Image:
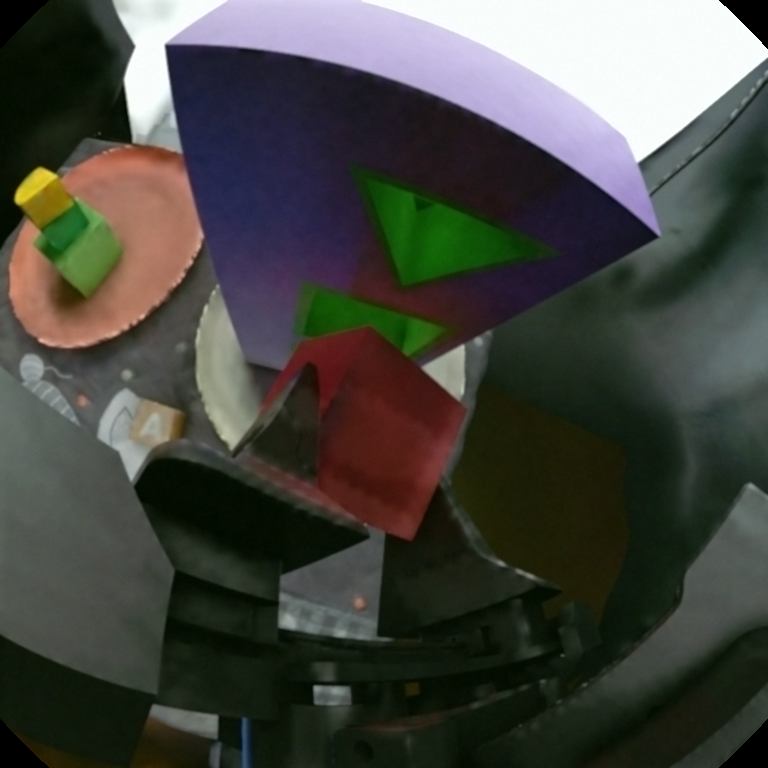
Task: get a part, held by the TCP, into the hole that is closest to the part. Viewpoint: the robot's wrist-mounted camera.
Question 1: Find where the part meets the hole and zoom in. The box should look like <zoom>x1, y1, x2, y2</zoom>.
<zoom>240, 110, 680, 550</zoom>
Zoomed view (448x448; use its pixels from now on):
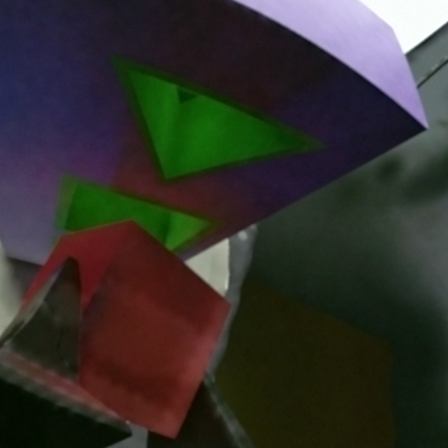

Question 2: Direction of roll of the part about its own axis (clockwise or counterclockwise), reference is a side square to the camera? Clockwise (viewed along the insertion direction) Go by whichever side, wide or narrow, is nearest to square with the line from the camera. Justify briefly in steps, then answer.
Across its leading end, its midline runs from [90, 227] to [184, 300]
Square to the camera, that would run from [81, 237] to [201, 297]
So it's rolled about 31° clockwise
Final answer: clockwise

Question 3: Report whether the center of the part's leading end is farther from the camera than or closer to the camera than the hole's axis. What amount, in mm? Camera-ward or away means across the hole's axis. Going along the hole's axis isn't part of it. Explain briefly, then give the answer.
Leading end at [141, 267], hole at [128, 225]
Gap along the axis ≈ 19.5 mm
Pushed straight in, it lands at [151, 218]
Its miss has a component of 11.8 px closer to the camera
Scale that way ≈ 0.93 px/mm
Offset = 11.8 / 0.93 = 12.7 mm
Final answer: closer, 12.7 mm

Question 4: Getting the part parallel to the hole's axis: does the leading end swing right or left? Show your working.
Leading end at [141, 267]
30 mm back along its center line: [104, 341]
If it were straight, that would be at [126, 349]
The difference has a component of 23.0 px left
At about 2.89 px/mm, that's 23.0 / 2.89 = 8.0 mm
Its back end leans asin(8.0 / 30) = 15° that way, so its leading end points right
Final answer: left

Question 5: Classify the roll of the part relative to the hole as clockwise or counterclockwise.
clockwise

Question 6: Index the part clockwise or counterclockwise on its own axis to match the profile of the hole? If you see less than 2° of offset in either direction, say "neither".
counterclockwise

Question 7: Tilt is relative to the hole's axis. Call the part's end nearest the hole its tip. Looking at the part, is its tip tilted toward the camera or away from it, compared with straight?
away

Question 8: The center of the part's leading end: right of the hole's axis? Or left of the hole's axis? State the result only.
right

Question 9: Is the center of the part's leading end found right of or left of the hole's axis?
right
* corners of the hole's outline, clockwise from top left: [75, 183], [211, 223], [163, 255], [64, 229]
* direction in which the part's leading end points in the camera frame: [0.42, -0.85, 0.30]
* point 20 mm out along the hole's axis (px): [118, 272]
